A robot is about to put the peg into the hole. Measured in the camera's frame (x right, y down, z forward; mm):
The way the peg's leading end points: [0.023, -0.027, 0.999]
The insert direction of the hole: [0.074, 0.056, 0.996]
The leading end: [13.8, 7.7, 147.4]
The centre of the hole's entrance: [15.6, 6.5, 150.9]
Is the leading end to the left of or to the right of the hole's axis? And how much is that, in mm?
Left, 1.5 mm

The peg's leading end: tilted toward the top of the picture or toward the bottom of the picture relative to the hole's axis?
Up

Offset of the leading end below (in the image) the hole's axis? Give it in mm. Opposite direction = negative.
1.3

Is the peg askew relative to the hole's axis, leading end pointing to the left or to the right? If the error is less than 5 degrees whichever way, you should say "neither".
neither
